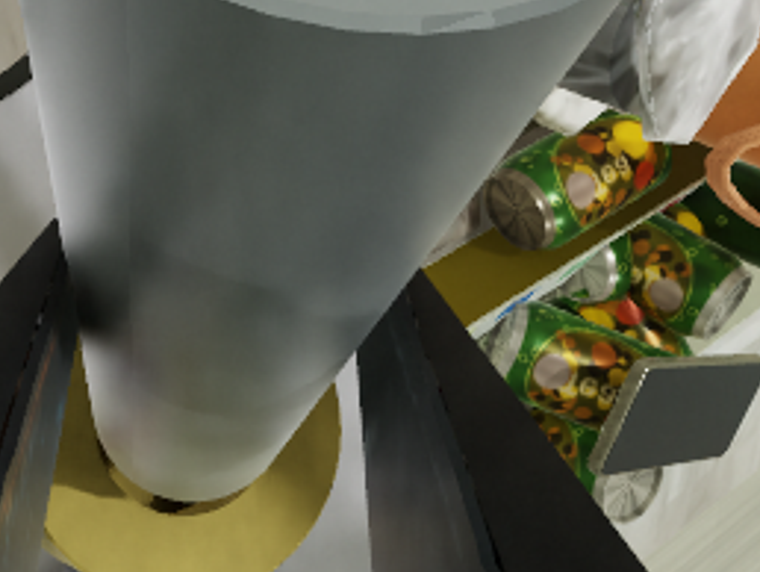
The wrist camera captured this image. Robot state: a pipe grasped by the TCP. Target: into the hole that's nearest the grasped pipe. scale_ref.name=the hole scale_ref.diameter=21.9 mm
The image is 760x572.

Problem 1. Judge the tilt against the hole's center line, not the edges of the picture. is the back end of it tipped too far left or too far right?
left
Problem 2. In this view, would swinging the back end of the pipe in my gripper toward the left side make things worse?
Yes
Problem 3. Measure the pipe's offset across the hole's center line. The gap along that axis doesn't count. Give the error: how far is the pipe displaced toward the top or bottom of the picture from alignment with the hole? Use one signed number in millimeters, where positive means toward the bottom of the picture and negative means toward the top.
-1 mm
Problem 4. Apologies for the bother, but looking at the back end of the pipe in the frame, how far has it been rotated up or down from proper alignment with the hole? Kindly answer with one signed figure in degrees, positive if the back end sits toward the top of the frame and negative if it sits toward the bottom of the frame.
+7°
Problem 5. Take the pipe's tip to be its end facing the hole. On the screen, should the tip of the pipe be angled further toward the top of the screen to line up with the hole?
Yes
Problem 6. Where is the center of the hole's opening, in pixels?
(186, 419)
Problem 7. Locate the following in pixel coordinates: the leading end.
(193, 399)
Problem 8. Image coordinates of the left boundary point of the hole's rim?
(94, 417)
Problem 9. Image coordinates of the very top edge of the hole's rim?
(188, 329)
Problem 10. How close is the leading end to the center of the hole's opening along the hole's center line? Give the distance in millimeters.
Hard to tell when looking along the axis: roughly 6 to 18 mm. A side view would help.
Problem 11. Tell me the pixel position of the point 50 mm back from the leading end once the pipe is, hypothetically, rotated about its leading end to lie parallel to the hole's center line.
(400, 299)
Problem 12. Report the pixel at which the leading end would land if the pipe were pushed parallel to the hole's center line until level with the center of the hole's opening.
(168, 410)
